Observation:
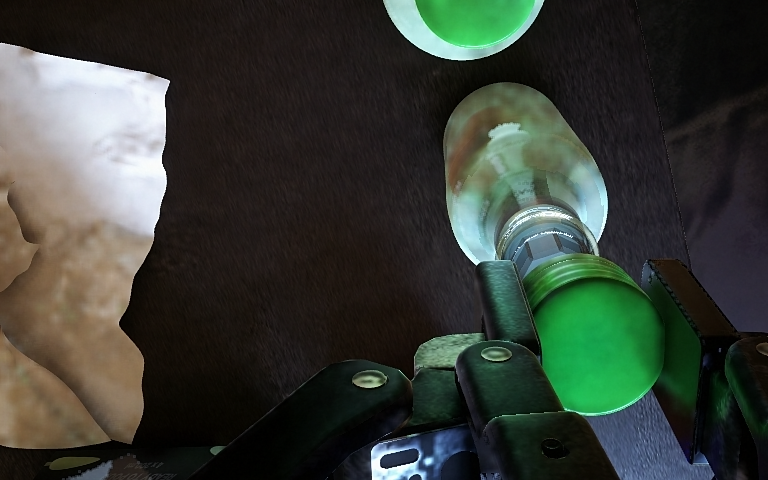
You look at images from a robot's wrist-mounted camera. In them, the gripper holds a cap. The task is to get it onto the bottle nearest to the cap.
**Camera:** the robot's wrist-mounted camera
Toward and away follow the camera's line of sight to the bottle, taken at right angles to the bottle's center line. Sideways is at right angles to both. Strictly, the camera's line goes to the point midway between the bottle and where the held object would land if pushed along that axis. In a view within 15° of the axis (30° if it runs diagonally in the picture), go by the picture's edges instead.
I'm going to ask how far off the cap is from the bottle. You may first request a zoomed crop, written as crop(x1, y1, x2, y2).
crop(370, 80, 720, 430)
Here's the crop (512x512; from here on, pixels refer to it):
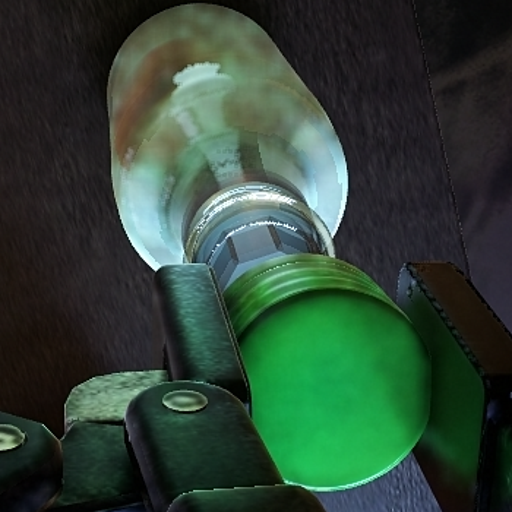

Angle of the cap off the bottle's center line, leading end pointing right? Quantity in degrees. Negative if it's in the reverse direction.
-4

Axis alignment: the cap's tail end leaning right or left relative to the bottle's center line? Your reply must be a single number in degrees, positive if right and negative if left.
4

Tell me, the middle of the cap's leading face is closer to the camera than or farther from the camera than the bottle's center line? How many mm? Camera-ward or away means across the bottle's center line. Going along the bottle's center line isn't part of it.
closer, 7 mm

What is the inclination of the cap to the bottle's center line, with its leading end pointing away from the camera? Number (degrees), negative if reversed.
5

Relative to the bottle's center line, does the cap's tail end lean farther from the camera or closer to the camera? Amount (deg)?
closer, 5 deg

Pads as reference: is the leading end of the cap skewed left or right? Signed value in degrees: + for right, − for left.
-1
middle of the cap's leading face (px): (300, 348)
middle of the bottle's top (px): (273, 304)
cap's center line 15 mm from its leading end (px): (323, 385)
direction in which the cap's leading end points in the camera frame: [0.03, -0.21, 0.98]
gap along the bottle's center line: 33 mm
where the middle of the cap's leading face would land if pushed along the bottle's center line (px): (267, 263)
